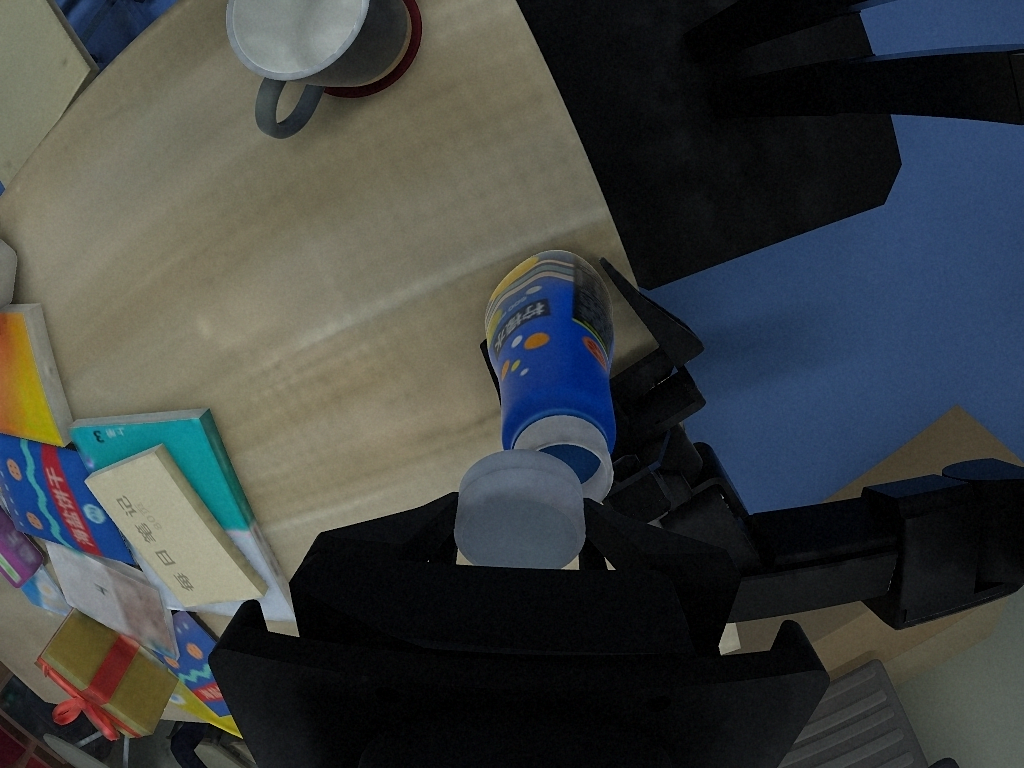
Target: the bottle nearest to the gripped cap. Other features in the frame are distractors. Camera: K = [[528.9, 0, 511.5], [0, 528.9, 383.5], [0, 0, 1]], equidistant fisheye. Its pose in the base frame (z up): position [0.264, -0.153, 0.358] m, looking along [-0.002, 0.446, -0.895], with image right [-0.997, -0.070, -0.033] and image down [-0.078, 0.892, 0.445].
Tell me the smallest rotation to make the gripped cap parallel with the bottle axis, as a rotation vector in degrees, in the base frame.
[5, 1, 0]

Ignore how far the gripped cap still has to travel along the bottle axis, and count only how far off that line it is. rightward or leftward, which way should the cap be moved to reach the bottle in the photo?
rightward

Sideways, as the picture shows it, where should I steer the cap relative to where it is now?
Further right

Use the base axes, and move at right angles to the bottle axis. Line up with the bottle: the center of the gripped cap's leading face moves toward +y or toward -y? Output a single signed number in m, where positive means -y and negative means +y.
+0.0030

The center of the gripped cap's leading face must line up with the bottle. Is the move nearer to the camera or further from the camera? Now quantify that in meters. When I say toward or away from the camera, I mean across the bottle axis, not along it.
Nearer, 0.0013 m

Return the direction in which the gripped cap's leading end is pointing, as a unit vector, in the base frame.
[0.01, -0.08, -1.00]

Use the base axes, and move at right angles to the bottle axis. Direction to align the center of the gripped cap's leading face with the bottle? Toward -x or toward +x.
-x

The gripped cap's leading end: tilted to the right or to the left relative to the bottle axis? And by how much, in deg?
0 deg

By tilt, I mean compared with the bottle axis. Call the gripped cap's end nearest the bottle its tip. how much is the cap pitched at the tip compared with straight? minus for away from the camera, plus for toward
+5°

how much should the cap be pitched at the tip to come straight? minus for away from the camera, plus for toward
-5°
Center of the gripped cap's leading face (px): [520, 496]
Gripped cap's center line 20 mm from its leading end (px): [519, 540]
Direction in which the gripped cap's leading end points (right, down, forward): [0.03, -0.51, 0.86]
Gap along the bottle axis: 0.0058 m
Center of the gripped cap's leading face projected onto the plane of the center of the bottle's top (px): [520, 485]
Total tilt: 5 deg
